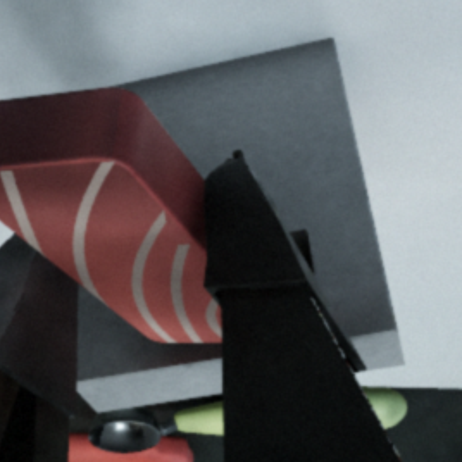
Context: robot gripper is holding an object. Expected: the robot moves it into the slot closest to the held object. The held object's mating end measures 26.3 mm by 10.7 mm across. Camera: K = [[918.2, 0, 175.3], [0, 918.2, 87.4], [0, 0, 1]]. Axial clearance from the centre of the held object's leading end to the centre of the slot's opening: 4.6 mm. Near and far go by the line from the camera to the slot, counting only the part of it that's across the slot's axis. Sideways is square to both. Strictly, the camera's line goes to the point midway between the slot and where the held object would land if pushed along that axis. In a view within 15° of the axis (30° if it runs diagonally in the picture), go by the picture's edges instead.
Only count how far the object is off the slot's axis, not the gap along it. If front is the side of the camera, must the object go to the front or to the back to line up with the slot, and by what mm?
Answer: To the back, 9.8 mm.
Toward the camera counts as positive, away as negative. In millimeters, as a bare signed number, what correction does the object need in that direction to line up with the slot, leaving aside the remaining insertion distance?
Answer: -9.8
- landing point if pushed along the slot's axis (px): (226,326)
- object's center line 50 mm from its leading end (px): (113,209)
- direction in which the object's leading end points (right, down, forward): [0.36, 0.51, 0.78]
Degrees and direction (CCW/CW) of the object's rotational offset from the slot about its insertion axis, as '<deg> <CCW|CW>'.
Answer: 10.7 CW
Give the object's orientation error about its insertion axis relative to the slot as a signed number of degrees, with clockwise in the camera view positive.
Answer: 10.7°
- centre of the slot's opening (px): (242,268)
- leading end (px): (220,316)
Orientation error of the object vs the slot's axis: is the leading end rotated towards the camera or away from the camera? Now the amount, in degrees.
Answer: away, 3.5 degrees
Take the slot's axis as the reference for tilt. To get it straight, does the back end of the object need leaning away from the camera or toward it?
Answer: Away from the camera
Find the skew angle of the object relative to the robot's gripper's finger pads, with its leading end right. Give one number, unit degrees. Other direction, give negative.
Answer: 0.5
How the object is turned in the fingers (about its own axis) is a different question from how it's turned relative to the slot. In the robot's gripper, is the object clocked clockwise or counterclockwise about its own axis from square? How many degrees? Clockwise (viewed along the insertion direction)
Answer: clockwise, 10.1 degrees
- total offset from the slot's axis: 12.7 mm
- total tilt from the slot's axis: 7.9 degrees
